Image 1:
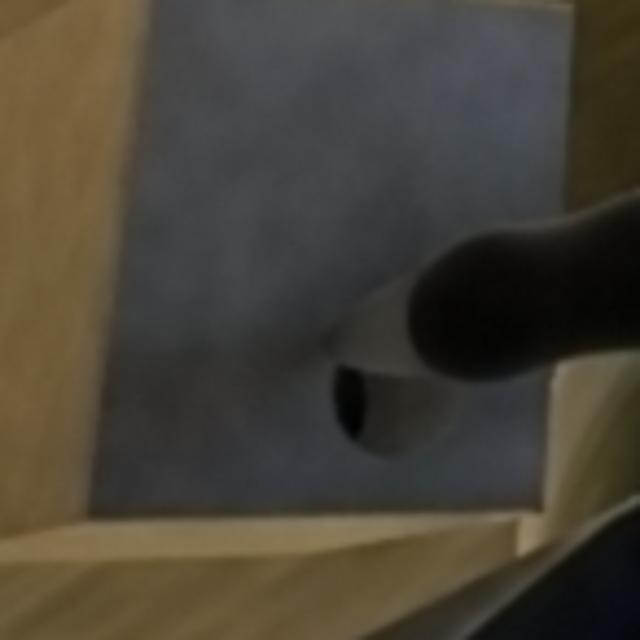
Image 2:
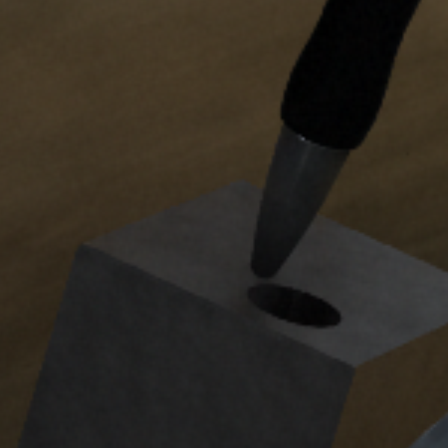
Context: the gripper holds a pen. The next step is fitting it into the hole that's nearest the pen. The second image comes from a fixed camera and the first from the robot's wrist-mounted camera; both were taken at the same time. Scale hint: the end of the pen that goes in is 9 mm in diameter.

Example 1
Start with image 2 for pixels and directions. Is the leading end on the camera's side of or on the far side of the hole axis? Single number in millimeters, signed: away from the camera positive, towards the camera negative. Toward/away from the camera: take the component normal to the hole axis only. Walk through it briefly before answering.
Image 2: leading end at (261, 274), hole at (294, 305)
Image 1: leading end at (335, 343), hole at (402, 383)
Let g be the gap along the axis, d the offset away from image 2's camera, and s the offset to the right in image 2
s ≈ -4.3 mm
In image 2 it looks 2.2 mm out along the axis: 0.94 g + 0.34 d = 2.2
In image 1 it looks -3.9 mm across the axis (down is positive): -0.99 d - 0.14 s = -3.9
Solving: g = 0.7 mm, d = 4.5 mm
Answer: +4.5
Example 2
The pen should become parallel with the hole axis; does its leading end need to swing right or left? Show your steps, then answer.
Leading end at (261, 274)
20 mm back along its center line: (327, 110)
If it were straight, that would be at (313, 103)
The difference has a component of 15.4 px right
At about 9.5 px/mm, that's 15.4 / 9.5 = 1.6 mm
Its tail end leans asin(1.6 / 20) = 5° that way, so its leading end points left
Answer: right
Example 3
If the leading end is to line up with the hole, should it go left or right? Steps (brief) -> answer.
Leading end at (261, 274), hole at (294, 305)
Gap along the axis ≈ 0.7 mm
Pushed straight in, it lands at (259, 280)
Its miss has a component of 41.0 px left
Scale that way ≈ 9.45 px/mm
Offset = 41.0 / 9.45 = 4.3 mm
Answer: right
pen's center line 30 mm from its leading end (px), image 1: (568, 288)
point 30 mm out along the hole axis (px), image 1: (604, 332)
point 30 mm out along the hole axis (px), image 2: (374, 47)
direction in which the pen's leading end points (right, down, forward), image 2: [-0.37, 0.87, 0.31]
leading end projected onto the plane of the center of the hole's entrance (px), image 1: (331, 344)
